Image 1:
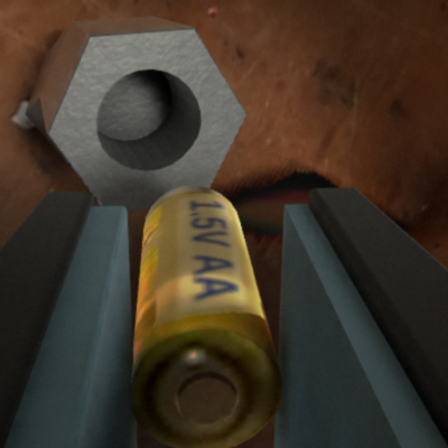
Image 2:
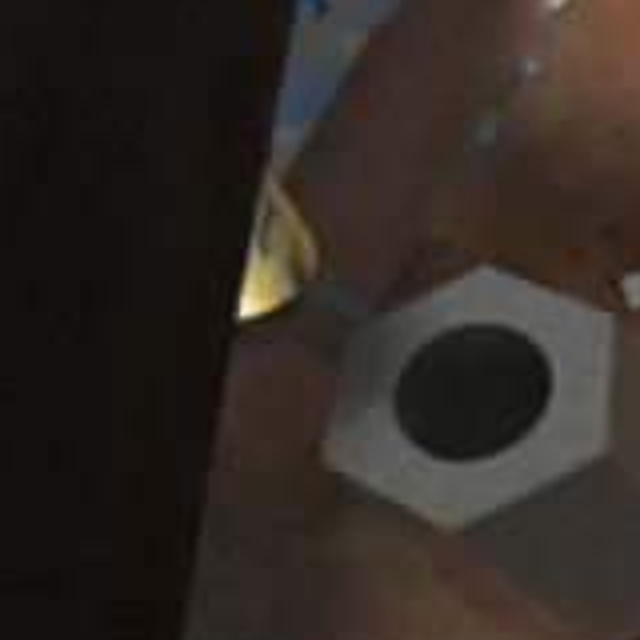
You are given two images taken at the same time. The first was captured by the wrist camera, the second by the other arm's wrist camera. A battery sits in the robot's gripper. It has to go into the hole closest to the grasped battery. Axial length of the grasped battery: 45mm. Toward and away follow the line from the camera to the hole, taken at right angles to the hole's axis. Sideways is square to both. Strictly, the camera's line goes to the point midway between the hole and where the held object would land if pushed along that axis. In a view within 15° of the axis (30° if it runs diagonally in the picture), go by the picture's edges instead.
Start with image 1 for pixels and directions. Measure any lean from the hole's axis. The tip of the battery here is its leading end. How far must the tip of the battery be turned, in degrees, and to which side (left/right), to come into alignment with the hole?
11 degrees, left
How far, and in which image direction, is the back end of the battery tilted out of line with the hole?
11° to the left
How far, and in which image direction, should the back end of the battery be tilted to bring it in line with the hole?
11° to the right
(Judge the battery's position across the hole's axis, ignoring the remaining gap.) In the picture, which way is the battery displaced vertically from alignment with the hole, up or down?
Down
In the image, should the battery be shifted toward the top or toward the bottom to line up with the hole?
Toward the top
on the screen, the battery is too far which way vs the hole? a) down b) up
a
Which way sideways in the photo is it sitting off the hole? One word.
right
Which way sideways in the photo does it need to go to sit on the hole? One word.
left
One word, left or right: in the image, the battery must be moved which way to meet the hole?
left
